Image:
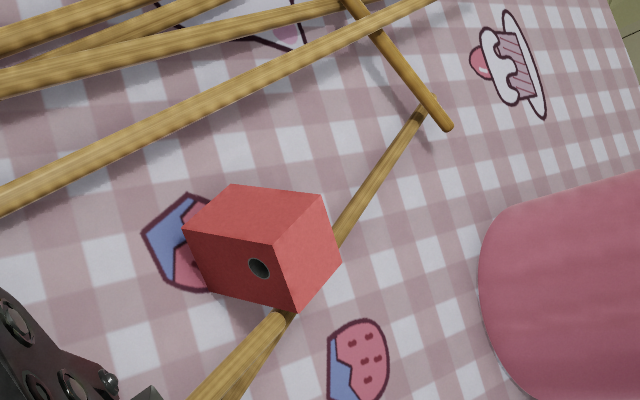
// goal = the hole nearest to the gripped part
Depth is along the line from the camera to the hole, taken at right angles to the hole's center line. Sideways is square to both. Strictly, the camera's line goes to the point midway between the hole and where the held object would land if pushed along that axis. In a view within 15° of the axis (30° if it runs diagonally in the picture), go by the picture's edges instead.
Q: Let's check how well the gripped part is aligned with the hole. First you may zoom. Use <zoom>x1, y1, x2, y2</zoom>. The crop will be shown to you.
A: <zoom>170, 180, 390, 400</zoom>
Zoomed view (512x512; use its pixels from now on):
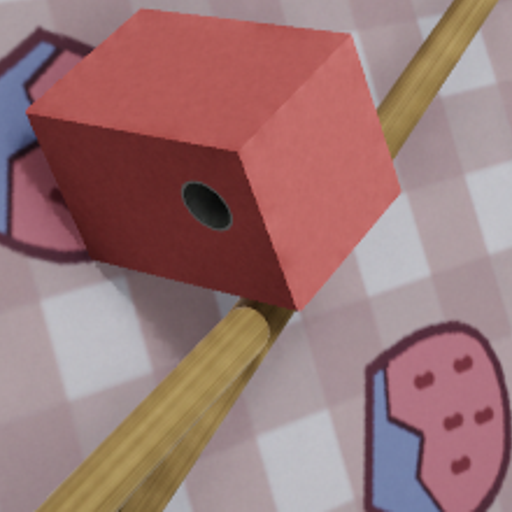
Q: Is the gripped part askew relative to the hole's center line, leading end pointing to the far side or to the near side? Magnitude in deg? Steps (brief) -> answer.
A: If it were straight, the gripped part would be seen about 60° from end-on
It's seen about 49° from end-on
Its tail end leans 60 - 49 = 11° to the near side, so its leading end points to the far side
Answer: 11° to the far side
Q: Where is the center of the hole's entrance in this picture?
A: (206, 206)
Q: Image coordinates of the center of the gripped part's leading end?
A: (253, 322)
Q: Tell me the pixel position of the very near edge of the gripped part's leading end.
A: (265, 311)
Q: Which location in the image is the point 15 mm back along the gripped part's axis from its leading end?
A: (174, 406)
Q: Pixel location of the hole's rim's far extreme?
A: (197, 217)
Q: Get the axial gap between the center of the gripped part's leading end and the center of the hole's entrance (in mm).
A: 9.0
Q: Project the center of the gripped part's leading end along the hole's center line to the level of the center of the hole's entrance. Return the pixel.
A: (300, 268)
